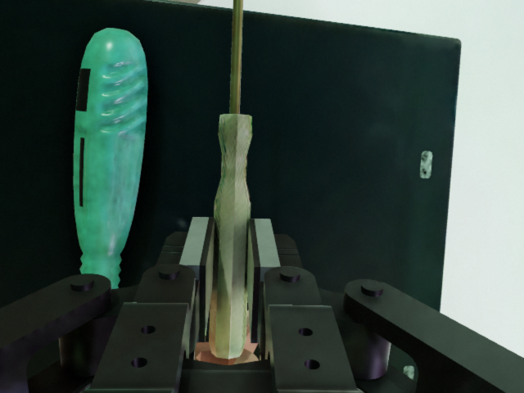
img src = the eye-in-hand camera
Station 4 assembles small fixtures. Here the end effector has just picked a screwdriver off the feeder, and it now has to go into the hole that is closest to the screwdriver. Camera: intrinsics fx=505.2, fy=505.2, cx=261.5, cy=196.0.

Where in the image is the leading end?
x=227, y=352
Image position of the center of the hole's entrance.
x=216, y=358
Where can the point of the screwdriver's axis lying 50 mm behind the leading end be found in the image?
x=231, y=197
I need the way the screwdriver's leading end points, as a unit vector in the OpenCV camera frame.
[-0.03, 1.00, 0.06]
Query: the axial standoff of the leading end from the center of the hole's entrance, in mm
2.1 mm
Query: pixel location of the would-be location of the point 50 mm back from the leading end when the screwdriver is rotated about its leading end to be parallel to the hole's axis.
x=243, y=198
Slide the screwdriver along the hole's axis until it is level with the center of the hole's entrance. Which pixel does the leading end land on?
x=226, y=359
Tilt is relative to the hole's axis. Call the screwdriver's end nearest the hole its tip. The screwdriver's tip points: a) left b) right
b
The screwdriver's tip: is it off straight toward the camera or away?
Toward, by 2°.
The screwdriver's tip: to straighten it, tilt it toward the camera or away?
Away, by 2°.
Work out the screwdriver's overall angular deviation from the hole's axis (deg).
5 degrees
